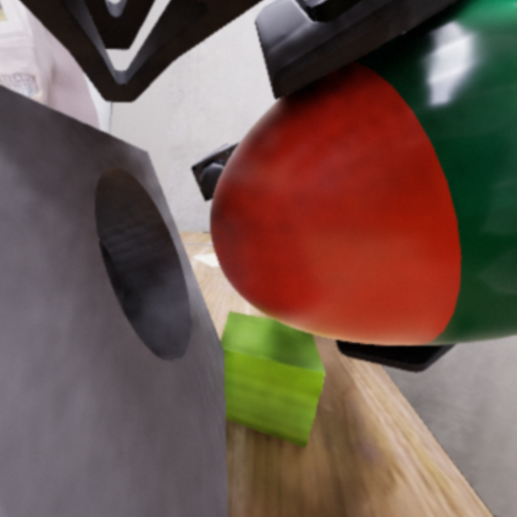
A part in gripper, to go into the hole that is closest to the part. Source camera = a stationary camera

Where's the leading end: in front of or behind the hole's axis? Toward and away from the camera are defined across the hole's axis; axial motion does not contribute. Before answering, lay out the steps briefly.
Leading end at (215, 254), hole at (156, 261)
Gap along the axis ≈ 19.7 mm
Pushed straight in, it lands at (151, 275)
Its miss has a component of 8.7 px toward the viewer
Scale that way ≈ 1.09 px/mm
Offset = 8.7 / 1.09 = 8.0 mm
Answer: In front
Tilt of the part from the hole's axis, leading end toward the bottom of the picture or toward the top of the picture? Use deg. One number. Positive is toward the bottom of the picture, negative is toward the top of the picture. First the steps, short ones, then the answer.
Leading end at (215, 254)
50 mm back along its center line: (467, 172)
If it were straight, that would be at (468, 173)
The difference has a component of 0.8 px toward the top of the picture
At about 5.11 px/mm, that's 0.8 / 5.11 = 0.2 mm
Its tail end leans asin(0.2 / 50) = 0° that way
Answer: 0
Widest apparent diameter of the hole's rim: 205 px
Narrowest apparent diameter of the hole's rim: 72 px
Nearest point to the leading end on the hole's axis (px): (214, 241)
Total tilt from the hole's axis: 0°
